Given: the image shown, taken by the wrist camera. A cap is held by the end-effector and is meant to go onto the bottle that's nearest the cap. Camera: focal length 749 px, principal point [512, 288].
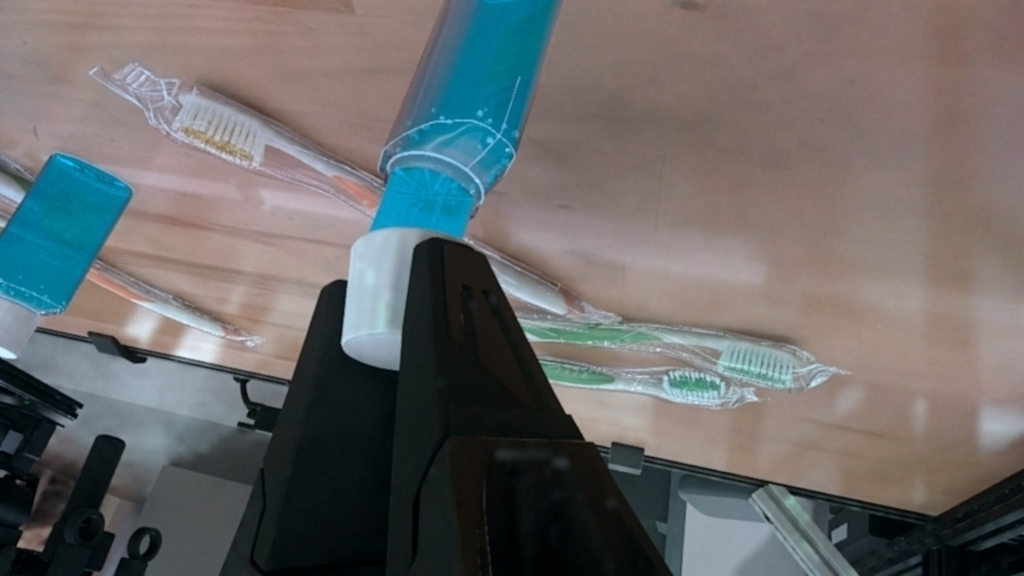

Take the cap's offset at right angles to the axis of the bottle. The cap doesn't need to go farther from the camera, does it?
Yes, it does.
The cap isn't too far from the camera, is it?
No, it isn't.
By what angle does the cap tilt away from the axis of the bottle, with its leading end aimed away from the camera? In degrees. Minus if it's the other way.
-1
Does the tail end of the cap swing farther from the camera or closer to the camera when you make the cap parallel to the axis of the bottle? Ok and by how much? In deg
1° closer
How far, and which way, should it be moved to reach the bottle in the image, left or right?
1 mm left
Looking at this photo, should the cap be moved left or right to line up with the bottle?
It should be moved left.
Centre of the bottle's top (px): [410, 252]
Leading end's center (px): [417, 256]
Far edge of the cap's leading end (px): [408, 280]
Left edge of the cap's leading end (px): [351, 246]
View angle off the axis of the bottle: 64°
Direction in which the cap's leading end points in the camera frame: [0.04, -0.92, 0.38]
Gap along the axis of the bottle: 5 mm
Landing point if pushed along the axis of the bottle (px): [425, 232]
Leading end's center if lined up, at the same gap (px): [402, 275]
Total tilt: 12°
